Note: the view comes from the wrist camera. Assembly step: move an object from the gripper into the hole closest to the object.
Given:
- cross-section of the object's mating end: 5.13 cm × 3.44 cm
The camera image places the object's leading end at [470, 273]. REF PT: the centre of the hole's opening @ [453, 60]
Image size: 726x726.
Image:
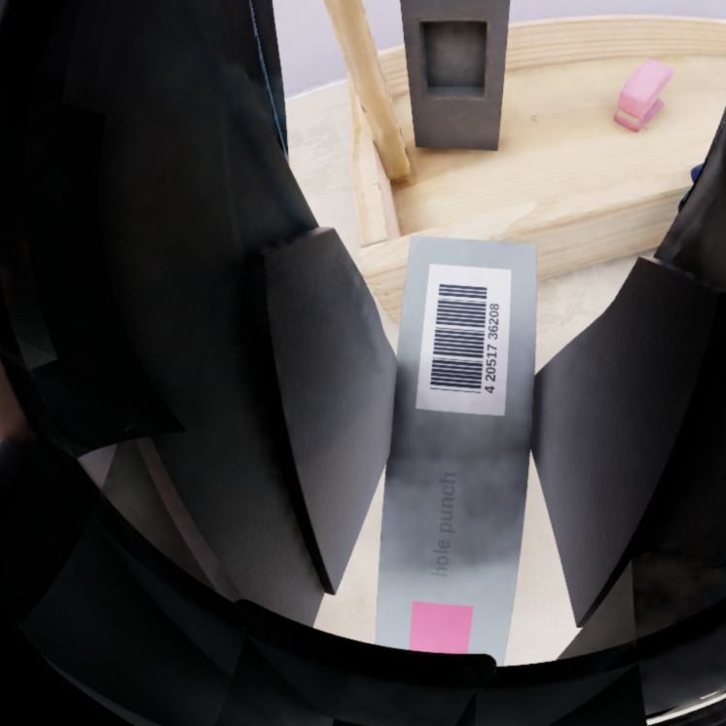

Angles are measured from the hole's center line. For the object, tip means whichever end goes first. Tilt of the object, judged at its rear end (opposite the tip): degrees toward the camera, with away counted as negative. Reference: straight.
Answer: -9°

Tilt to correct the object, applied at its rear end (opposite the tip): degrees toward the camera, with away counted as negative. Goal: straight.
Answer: 9°

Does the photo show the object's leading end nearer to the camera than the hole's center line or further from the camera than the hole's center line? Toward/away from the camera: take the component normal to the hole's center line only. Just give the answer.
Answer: Nearer

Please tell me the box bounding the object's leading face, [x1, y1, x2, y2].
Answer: [410, 233, 537, 301]

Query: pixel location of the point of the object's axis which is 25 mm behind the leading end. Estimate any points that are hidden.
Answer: [464, 348]

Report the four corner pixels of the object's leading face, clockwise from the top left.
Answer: [410, 233], [537, 243], [510, 301], [423, 294]

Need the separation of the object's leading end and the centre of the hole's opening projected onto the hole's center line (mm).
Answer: 149

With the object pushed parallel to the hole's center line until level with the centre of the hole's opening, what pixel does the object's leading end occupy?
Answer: [483, 61]

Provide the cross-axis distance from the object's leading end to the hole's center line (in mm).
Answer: 18
